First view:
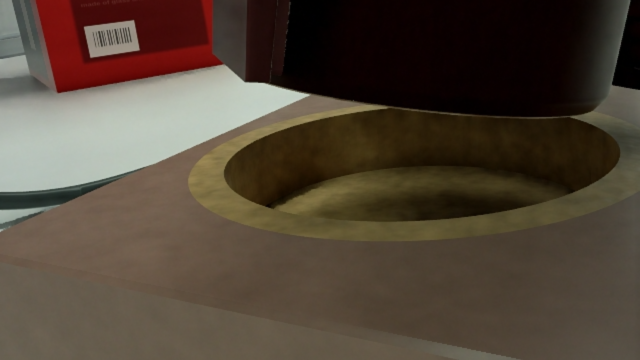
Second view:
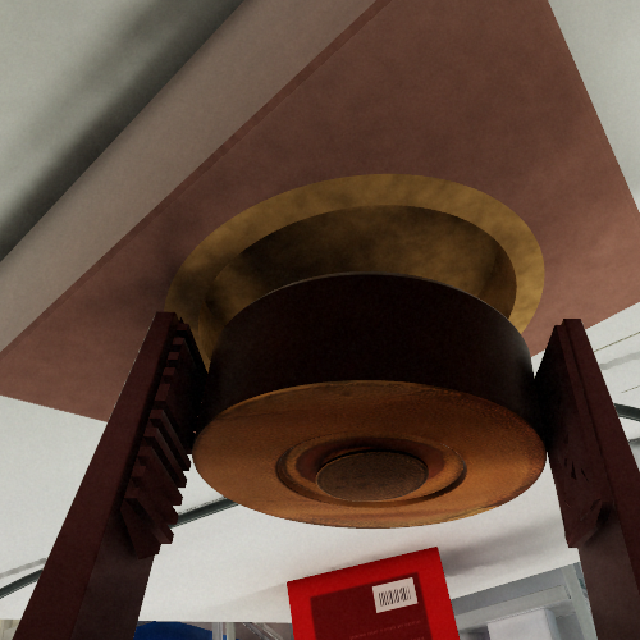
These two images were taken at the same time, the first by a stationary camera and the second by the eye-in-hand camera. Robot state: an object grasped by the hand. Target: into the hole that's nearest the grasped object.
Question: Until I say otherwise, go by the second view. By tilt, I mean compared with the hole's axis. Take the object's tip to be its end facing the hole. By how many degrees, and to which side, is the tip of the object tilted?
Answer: 11° to the right
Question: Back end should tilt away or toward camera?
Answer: away
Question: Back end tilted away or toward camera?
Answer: toward
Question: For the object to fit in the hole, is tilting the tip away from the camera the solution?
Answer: No
